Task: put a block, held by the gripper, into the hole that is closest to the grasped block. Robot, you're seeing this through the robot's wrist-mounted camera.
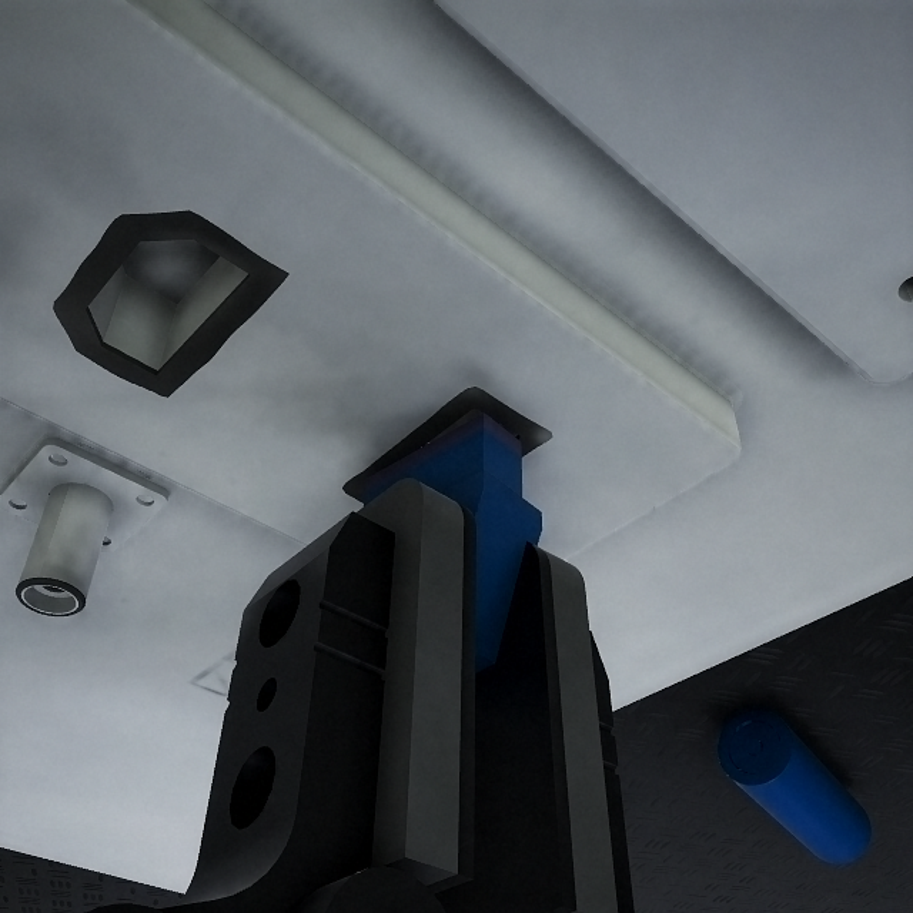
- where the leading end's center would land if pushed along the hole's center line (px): x=442, y=453
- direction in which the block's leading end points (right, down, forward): [0.03, -0.77, 0.64]
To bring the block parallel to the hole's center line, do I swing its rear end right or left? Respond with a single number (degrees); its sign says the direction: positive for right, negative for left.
1
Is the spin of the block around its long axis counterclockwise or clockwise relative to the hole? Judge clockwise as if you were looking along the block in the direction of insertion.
clockwise
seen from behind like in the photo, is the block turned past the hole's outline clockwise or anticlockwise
clockwise
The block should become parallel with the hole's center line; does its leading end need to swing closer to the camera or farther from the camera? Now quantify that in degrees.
farther, 1°
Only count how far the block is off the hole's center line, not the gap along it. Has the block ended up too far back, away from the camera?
No
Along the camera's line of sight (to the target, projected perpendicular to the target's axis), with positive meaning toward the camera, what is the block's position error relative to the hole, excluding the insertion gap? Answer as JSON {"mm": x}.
{"mm": 1.9}
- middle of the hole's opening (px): x=442, y=463
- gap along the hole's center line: 0.0012 m
